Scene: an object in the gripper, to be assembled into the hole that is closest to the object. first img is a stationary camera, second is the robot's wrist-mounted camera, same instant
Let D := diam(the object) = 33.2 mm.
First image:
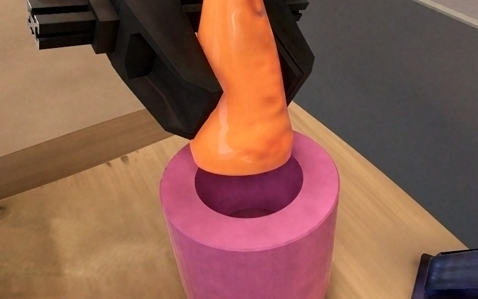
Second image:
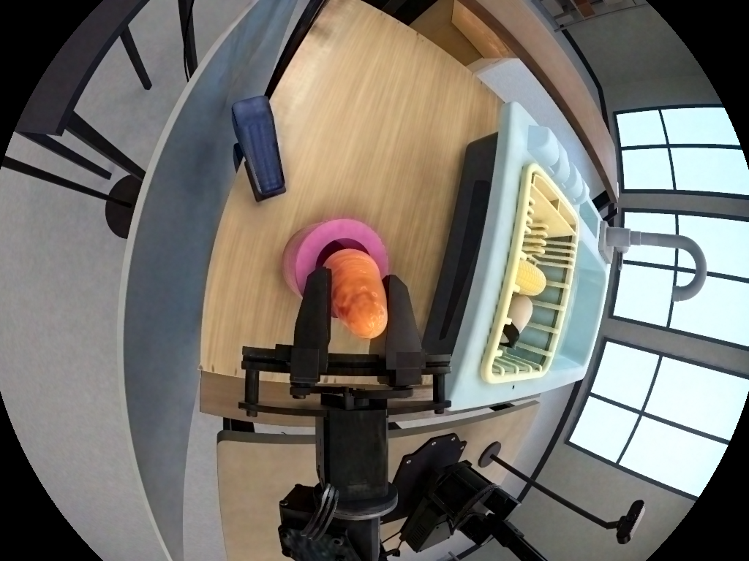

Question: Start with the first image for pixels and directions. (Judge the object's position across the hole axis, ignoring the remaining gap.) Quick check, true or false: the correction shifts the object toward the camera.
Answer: True
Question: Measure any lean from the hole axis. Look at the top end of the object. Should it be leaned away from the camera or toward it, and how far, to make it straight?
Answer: Toward the camera, 19 degrees
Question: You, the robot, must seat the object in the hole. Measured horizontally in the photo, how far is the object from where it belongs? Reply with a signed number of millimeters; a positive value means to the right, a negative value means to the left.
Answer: -1.5 mm
